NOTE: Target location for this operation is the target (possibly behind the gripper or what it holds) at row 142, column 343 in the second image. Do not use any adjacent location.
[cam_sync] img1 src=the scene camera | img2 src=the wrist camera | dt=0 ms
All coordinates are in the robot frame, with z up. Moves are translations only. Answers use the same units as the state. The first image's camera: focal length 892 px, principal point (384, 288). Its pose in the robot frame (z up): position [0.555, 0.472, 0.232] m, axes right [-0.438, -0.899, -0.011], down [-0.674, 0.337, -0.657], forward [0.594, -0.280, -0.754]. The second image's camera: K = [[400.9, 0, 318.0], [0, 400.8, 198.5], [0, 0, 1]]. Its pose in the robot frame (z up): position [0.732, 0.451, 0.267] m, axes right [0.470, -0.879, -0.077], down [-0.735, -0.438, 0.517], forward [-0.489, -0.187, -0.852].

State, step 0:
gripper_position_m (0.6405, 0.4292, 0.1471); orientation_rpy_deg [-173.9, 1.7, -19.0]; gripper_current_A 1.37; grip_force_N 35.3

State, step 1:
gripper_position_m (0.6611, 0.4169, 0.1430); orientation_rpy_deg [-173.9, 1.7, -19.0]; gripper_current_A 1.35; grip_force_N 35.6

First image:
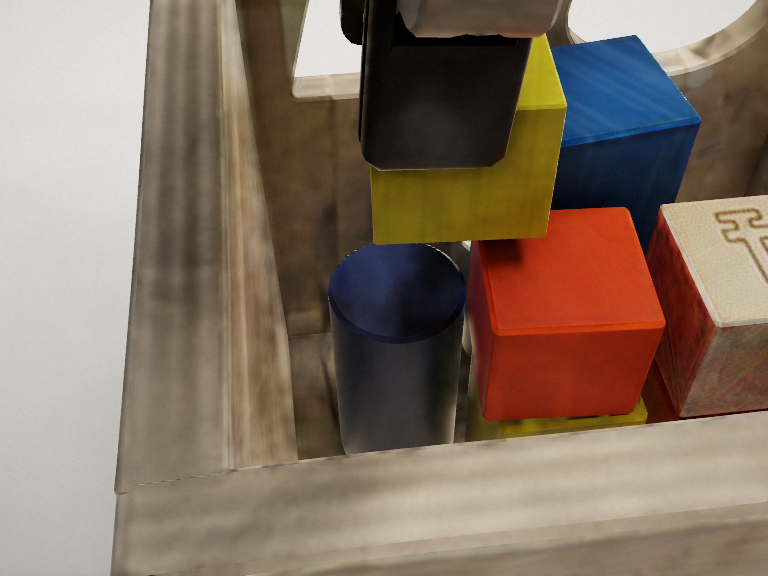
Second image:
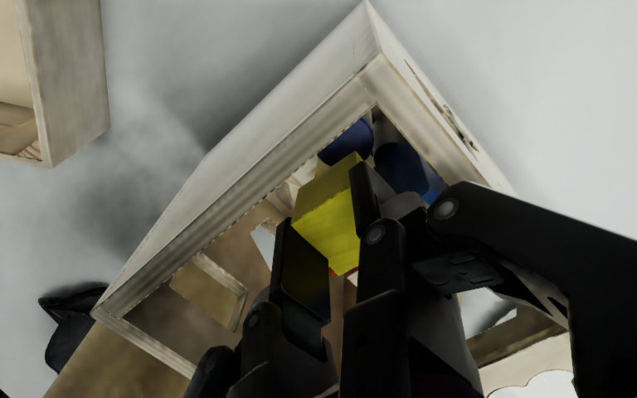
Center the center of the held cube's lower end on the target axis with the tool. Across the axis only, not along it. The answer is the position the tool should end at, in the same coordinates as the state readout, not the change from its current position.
(0.6687, 0.4241, 0.1430)

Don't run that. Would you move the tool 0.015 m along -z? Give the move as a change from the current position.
(0.0000, 0.0000, -0.0150)

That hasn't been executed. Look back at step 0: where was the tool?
(0.6405, 0.4292, 0.1471)
